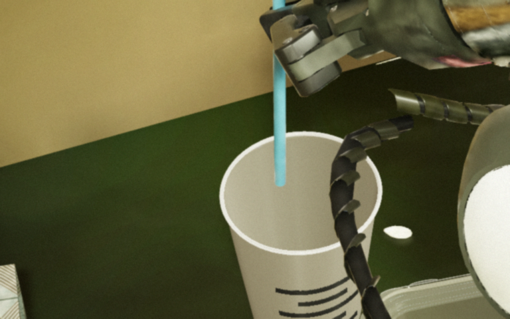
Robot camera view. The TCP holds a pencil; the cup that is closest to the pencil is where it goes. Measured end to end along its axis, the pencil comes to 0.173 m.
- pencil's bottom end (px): (280, 183)
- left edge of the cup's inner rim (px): (222, 195)
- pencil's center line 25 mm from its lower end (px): (279, 154)
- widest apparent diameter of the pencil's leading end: 12 px
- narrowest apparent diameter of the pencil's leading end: 9 px
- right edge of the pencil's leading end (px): (285, 182)
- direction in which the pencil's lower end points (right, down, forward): [0.01, 0.66, 0.75]
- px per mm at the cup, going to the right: 1.7
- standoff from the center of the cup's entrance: 26.2 mm
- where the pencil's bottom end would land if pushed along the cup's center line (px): (282, 212)

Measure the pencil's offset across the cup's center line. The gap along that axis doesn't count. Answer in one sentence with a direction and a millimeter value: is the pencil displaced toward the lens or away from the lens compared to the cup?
It is displaced 16.3 mm toward the lens.

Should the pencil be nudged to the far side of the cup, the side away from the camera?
Yes

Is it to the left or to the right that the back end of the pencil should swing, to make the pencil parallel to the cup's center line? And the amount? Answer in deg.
3° left

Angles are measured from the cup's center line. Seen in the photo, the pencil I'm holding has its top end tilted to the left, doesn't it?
No
